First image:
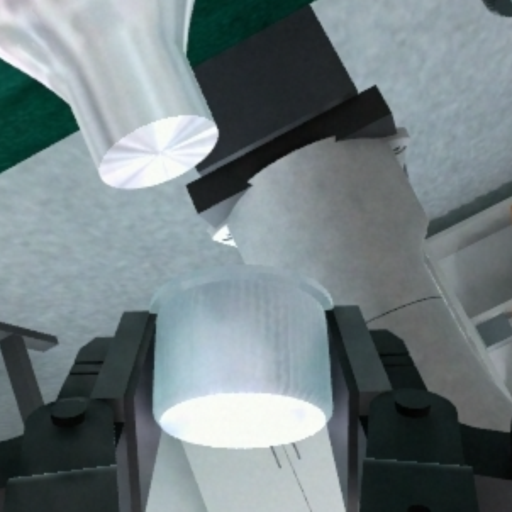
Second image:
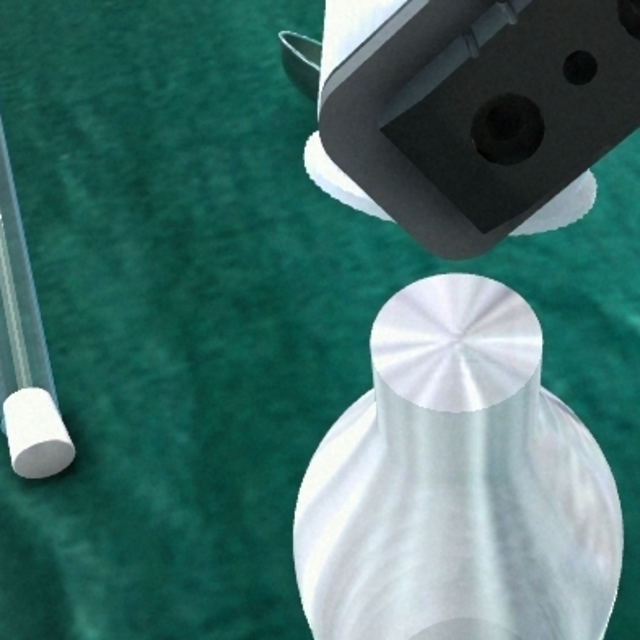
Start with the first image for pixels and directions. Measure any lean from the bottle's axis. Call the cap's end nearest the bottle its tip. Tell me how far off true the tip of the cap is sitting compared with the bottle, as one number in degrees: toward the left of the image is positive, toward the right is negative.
-20.5°
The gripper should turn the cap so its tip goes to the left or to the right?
So the tip goes to the left.
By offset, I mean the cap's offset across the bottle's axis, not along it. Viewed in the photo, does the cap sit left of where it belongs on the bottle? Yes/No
No
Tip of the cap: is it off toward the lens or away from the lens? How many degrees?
Away from the lens, 13.5°
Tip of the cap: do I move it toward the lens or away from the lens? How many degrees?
Toward the lens, 13.5°
